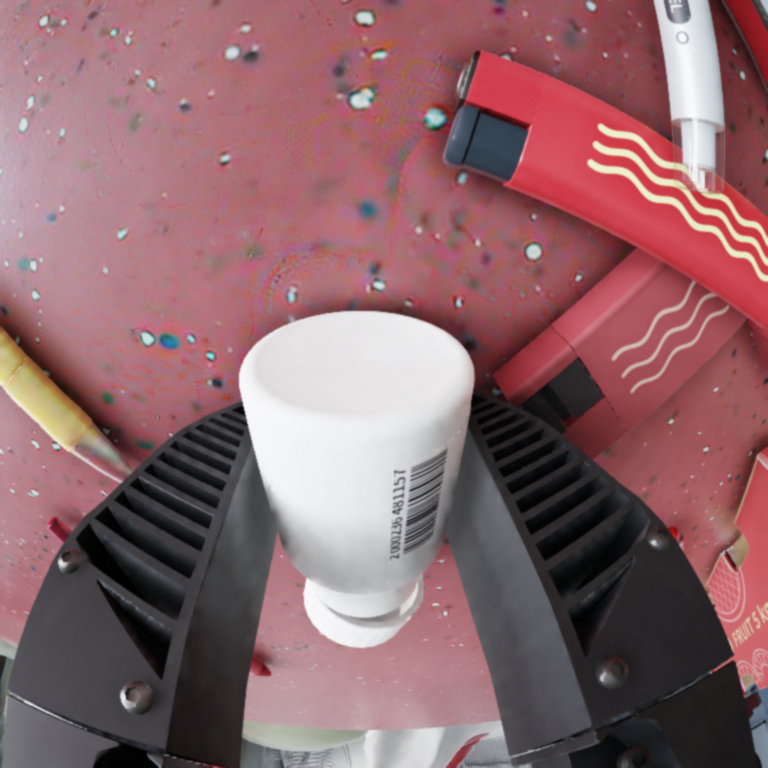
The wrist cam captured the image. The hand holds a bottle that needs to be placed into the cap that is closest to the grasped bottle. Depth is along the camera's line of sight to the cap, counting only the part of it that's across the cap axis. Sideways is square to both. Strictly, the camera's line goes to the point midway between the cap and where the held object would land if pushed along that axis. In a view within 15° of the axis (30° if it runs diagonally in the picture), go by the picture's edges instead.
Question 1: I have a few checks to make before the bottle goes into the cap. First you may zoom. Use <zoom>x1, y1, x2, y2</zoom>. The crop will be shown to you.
<zoom>160, 328, 600, 768</zoom>
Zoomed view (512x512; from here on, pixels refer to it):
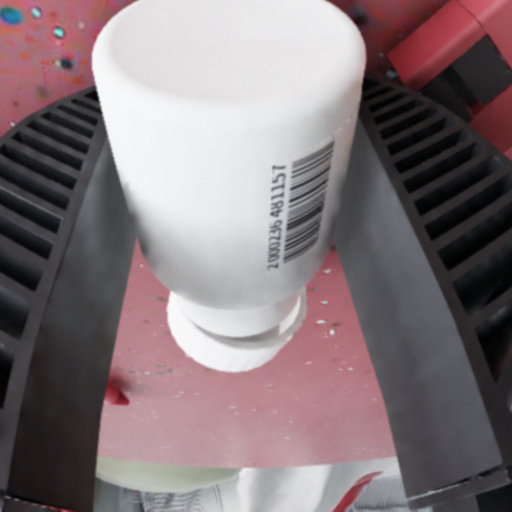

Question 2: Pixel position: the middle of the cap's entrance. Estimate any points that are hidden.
(243, 288)

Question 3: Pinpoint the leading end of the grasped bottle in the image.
(237, 280)

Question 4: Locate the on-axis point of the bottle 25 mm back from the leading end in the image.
(234, 203)

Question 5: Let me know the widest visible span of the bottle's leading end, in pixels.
127

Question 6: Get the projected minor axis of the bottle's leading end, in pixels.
106

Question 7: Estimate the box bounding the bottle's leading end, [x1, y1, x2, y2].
[173, 230, 301, 336]

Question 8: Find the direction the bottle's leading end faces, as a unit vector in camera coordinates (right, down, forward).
[-0.01, 0.84, 0.54]

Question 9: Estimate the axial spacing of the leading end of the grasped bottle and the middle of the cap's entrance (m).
0.0069

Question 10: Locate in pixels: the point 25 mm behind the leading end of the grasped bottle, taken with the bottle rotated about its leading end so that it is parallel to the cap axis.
(274, 203)

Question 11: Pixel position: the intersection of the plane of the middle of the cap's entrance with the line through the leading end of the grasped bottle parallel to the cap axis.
(229, 295)

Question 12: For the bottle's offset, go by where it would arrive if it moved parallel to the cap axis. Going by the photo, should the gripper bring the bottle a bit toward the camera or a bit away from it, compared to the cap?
A bit away from the camera, 3.3 mm.

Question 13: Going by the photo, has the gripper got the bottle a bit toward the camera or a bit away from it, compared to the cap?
A bit toward the camera, 3.3 mm.

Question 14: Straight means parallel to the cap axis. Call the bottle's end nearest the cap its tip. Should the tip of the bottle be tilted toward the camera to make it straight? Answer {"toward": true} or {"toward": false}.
{"toward": true}

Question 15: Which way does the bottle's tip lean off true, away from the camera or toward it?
Away

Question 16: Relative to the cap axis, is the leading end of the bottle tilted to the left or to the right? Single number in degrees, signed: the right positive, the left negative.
14

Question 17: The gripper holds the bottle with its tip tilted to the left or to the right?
The tip is tilted to the right.
